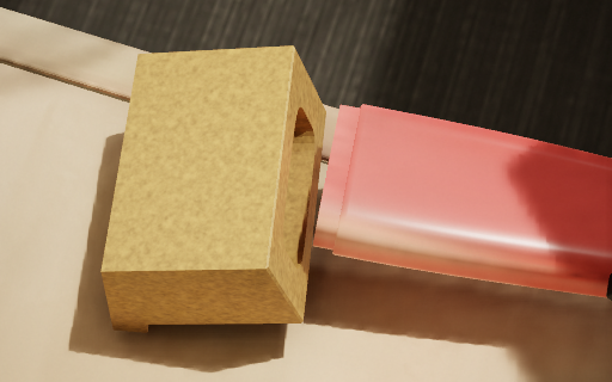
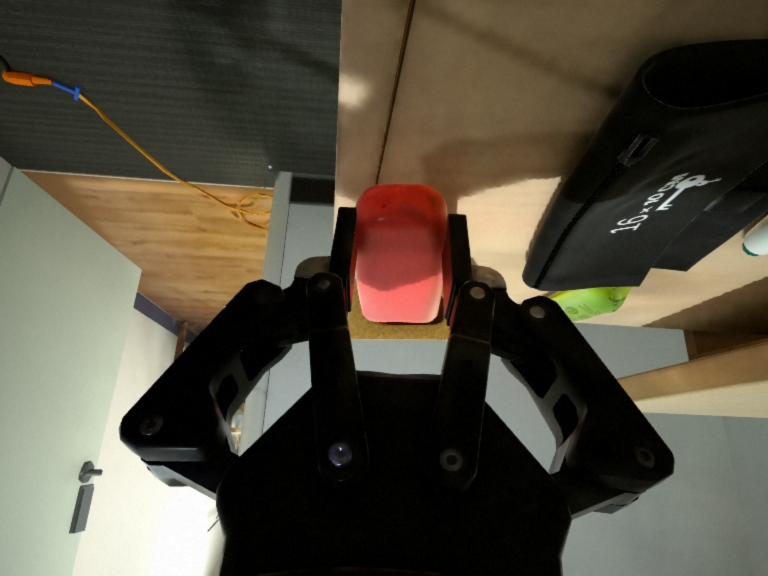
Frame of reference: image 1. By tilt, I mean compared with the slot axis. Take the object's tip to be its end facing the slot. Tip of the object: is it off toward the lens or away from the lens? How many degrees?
Toward the lens, 16°
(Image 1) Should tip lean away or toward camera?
away
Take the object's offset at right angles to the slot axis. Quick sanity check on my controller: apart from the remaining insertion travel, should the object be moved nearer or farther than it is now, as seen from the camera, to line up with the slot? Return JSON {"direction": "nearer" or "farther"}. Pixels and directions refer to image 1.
{"direction": "nearer"}
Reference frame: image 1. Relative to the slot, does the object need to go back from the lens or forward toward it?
Forward toward the lens, 1 mm.
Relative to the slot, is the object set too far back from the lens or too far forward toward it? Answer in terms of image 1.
Too far back from the lens, 1 mm.
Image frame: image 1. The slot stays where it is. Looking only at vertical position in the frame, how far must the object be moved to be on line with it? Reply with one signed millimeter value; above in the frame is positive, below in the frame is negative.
-3 mm
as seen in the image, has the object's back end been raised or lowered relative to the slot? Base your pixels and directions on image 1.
it's been lowered.
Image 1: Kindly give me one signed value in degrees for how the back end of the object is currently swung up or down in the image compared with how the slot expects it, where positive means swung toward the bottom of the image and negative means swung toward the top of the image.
+13°
